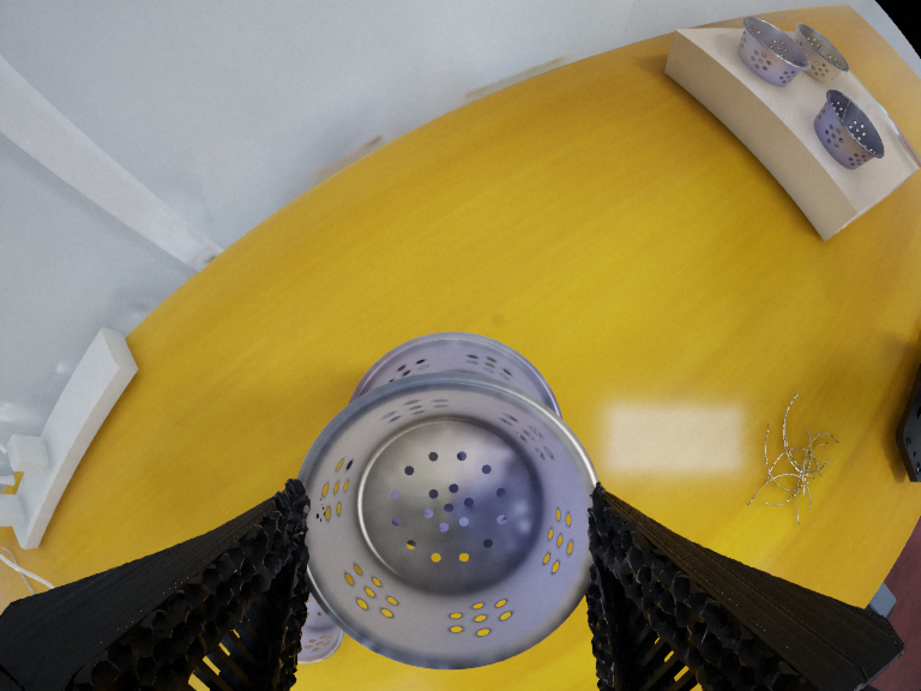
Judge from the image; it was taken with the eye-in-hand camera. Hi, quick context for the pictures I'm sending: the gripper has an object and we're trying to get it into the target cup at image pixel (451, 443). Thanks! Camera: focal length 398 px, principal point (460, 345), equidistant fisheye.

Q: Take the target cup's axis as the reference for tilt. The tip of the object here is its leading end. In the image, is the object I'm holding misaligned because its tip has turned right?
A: No
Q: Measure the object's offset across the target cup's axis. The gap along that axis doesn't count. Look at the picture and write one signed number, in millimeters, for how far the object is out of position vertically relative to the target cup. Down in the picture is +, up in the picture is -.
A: +20 mm
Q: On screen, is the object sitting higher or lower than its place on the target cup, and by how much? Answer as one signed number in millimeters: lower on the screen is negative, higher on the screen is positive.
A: -20 mm
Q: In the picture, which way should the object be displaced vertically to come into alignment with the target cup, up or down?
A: Up
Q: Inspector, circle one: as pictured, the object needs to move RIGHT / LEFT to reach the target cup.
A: Right
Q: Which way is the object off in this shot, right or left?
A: It's off to the left.
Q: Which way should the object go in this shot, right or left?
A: It should go right.
